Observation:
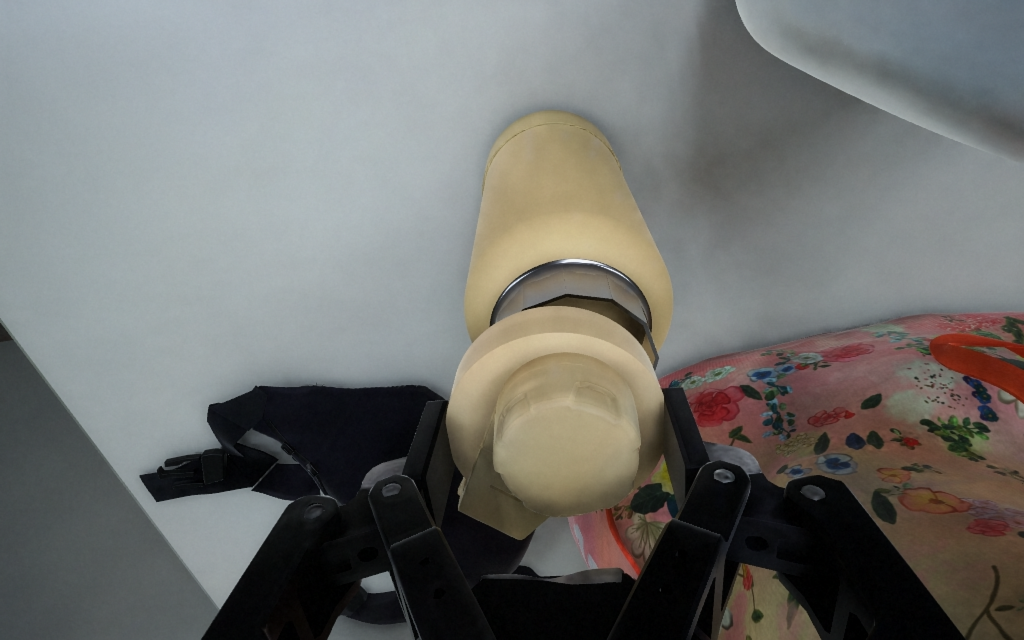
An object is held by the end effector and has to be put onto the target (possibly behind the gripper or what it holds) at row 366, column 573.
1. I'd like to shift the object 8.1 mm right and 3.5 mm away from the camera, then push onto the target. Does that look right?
No. Tilt the object's back end 6 degrees away from the camera, pivoting on its leading end. Then make that move, and guide it straight on.
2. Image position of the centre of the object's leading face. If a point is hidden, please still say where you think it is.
(554, 398)
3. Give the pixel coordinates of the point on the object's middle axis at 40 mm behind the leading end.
(558, 476)
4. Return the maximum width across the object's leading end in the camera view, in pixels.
203 px
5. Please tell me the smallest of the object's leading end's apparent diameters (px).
172 px
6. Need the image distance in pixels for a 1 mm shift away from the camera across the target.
2.2
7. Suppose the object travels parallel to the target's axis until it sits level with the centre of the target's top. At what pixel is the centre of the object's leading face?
(551, 360)
